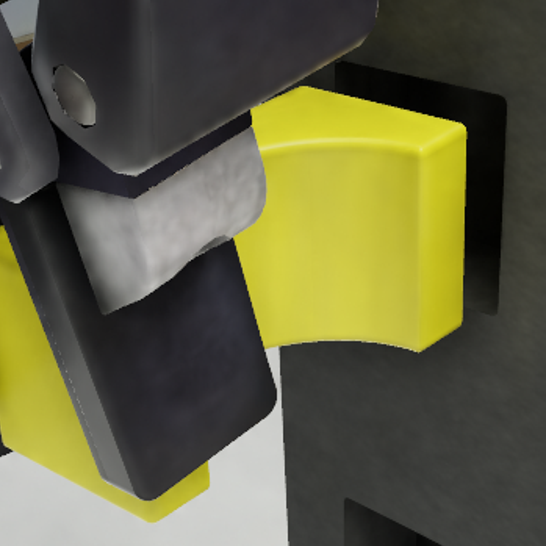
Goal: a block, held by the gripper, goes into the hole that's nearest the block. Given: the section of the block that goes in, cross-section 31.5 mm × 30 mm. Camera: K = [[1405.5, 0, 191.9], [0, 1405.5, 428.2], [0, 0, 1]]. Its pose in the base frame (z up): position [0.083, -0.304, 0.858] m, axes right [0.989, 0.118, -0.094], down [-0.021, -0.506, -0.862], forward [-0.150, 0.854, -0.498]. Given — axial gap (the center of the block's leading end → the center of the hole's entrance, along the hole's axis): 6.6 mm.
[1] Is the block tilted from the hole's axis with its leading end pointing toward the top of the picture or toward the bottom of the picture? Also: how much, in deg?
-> 4° up
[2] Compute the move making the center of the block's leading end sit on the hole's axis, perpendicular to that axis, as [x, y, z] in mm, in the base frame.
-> [-0.1, 0.1, 0.4]
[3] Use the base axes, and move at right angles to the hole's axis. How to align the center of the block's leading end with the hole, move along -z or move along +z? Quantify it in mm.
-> 0 mm
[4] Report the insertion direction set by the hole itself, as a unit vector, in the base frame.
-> [0.67, 0.74, 0.00]
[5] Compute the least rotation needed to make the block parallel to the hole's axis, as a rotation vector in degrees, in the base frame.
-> [-2, 2, -3]
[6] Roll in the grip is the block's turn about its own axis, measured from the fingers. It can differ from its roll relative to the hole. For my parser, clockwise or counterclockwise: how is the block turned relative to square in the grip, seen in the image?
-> clockwise
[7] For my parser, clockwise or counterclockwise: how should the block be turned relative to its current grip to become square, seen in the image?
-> counterclockwise
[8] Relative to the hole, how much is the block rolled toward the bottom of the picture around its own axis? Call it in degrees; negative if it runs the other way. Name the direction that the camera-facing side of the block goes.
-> 1
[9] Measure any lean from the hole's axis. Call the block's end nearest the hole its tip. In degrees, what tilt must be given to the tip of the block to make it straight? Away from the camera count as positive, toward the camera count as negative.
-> -2°
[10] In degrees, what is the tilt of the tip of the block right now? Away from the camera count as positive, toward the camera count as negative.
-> +2°
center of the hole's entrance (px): (413, 188)
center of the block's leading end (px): (382, 205)
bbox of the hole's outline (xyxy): [331, 54, 507, 324]
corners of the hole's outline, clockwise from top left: (331, 54), (507, 97), (497, 324), (335, 263)
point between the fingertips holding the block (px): (104, 410)
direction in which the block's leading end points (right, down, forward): [0.71, -0.44, 0.55]
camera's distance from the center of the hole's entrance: 20.8 cm
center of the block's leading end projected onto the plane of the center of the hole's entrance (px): (414, 191)
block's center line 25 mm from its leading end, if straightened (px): (253, 262)
